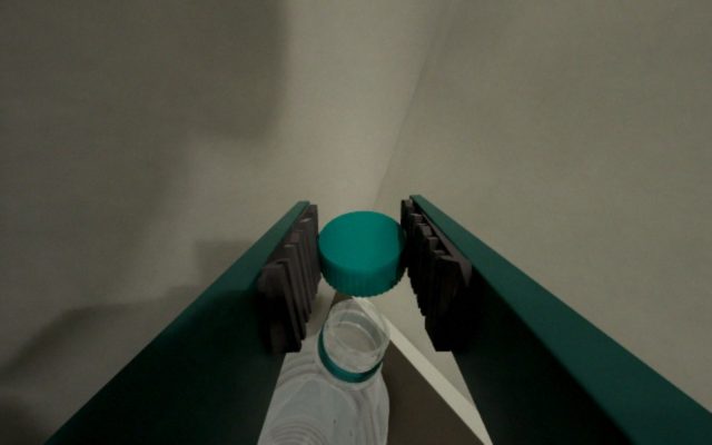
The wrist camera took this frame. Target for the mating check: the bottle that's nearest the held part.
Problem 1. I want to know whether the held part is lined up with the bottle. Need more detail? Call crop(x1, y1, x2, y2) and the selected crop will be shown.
crop(230, 200, 430, 400)
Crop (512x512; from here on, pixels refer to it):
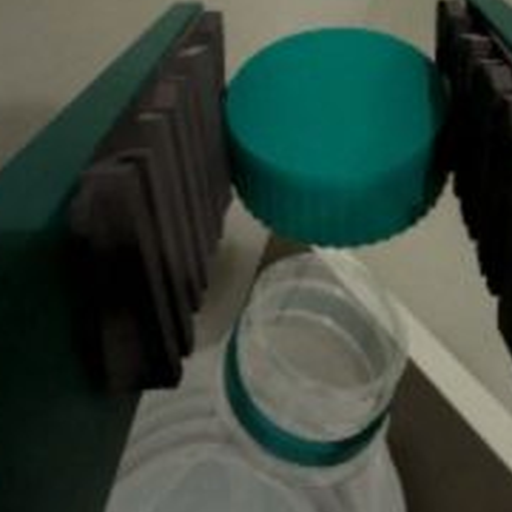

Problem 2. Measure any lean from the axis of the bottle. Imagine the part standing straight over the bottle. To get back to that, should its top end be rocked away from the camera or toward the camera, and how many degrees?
Away from the camera, 20 degrees.

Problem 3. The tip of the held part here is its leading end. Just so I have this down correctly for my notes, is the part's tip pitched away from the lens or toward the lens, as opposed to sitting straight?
Away

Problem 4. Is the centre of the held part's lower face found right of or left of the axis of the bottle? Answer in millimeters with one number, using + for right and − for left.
-8.4

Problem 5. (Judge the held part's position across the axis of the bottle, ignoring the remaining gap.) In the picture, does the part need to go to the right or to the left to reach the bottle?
It needs to go to the right.

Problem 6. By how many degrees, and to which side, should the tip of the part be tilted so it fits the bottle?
15° to the left

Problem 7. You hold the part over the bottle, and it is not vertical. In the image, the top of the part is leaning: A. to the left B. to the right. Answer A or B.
A

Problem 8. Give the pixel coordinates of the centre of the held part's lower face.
(339, 151)

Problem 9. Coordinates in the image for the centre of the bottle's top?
(331, 314)

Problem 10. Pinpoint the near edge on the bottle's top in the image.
(306, 387)

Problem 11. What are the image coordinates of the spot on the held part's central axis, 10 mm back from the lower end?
(336, 101)

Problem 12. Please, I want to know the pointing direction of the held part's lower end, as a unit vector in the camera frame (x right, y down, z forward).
[0.06, 0.79, 0.61]

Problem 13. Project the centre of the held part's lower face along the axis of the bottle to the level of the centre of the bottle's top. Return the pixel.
(284, 297)
